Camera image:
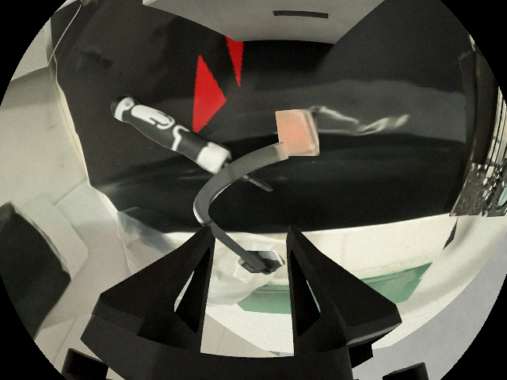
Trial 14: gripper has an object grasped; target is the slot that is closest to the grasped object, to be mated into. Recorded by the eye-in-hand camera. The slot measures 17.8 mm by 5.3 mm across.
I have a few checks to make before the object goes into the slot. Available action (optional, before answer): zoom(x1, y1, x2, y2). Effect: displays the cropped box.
zoom(160, 0, 470, 310)
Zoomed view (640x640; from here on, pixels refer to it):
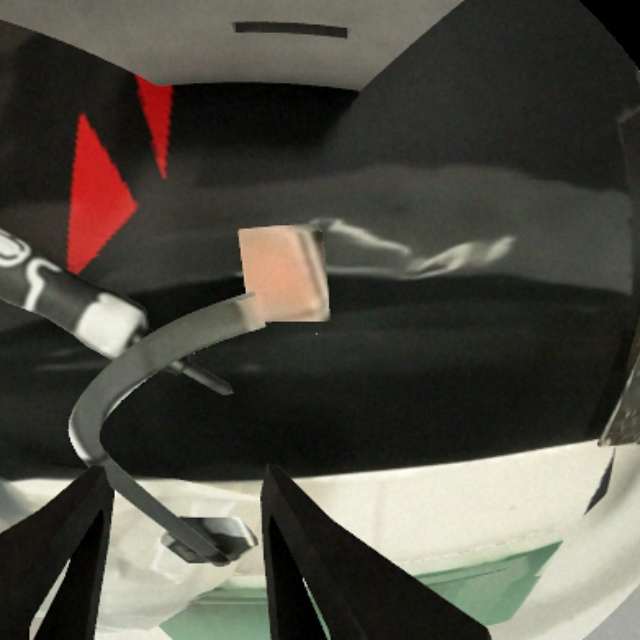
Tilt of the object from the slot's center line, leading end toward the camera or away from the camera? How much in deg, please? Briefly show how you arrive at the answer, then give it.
If it were straight, the object would be seen about 99° from end-on
It's seen about 106° from end-on
Its back end leans 106 - 99 = 7° away from the camera, so its leading end points toward the camera
So: toward, 7°
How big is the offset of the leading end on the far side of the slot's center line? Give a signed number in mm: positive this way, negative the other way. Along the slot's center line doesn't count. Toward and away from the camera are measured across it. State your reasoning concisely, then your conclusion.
Leading end at (287, 224), slot at (291, 28)
Gap along the axis ≈ 34.1 mm
Pushed straight in, it lands at (289, 36)
Its miss has a component of 8.1 px away from the camera
Scale that way ≈ 1.92 px/mm
Offset = 8.1 / 1.92 = 4.2 mm
So: 4.2
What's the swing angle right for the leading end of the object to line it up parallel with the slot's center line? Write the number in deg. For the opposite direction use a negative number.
-2
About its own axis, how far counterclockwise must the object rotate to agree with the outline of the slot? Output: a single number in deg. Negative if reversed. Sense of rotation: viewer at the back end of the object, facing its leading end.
12
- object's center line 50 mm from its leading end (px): (263, 426)
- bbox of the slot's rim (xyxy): [230, 22, 352, 38]
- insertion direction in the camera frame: [-0.02, -0.83, -0.56]
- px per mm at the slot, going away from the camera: 2.0
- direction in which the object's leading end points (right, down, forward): [-0.02, -0.75, -0.67]
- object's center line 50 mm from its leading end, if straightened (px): (265, 445)
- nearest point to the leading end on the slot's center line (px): (288, 228)
